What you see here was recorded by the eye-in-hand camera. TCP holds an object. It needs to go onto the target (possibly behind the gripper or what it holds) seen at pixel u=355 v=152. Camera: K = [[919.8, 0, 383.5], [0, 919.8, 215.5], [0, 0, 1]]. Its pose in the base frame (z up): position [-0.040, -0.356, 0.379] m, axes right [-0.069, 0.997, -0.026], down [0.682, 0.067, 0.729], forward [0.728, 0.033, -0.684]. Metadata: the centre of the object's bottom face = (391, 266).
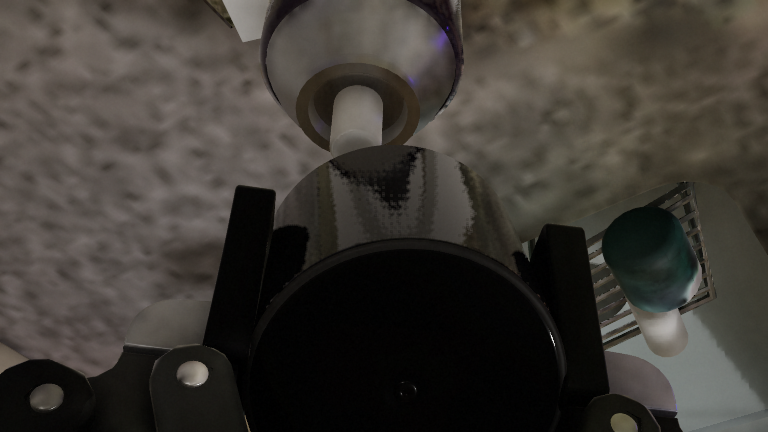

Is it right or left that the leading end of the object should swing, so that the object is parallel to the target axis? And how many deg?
2 deg right

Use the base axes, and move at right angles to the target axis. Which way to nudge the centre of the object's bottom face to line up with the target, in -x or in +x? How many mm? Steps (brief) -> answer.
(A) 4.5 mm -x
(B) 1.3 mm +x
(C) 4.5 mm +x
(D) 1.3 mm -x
Move right ≈ -9.1 mm, along [-0.03, 1.00, 0.00]
Move away from the camera ≈ 1.0 mm, along [1.00, 0.03, 0.00]
x: -9.1 × -0.03 + 1.0 × 1.0 = 1.3 mm
Answer: B

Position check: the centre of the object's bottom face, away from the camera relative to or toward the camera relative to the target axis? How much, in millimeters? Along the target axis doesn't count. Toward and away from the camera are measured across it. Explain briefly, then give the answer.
Leading end at (391, 266), target at (355, 152)
Gap along the axis ≈ 34.6 mm
Pushed straight on, it lands at (394, 151)
Its miss has a component of 3.1 px toward the camera
Scale that way ≈ 3.2 px/mm
Offset = 3.1 / 3.2 = 1.0 mm
Answer: 1.0 mm toward

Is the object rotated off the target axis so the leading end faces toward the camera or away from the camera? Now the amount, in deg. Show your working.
If it were straight, the object would be seen about 50° from end-on
It's seen about 24° from end-on
Its tail end leans 50 - 24 = 26° toward the camera, so its leading end points away from the camera
Answer: 26 deg away

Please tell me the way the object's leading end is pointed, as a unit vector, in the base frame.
[0.44, -0.03, -0.90]

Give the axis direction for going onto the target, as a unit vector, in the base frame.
[0.00, 0.00, -1.00]

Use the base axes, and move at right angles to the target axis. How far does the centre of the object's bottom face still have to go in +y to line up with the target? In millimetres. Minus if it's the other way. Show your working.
Move right ≈ -9.1 mm, along [-0.03, 1.00, 0.00]
Move away from the camera ≈ 1.0 mm, along [1.00, 0.03, 0.00]
y: -9.1 × 1.0 + 1.0 × 0.03 = -9.1 mm
Answer: -9.1

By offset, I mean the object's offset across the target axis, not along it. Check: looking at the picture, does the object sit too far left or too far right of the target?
Too far right

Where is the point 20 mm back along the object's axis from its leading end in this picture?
(396, 311)

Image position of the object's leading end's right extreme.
(517, 270)

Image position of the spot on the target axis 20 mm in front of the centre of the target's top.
(350, 215)
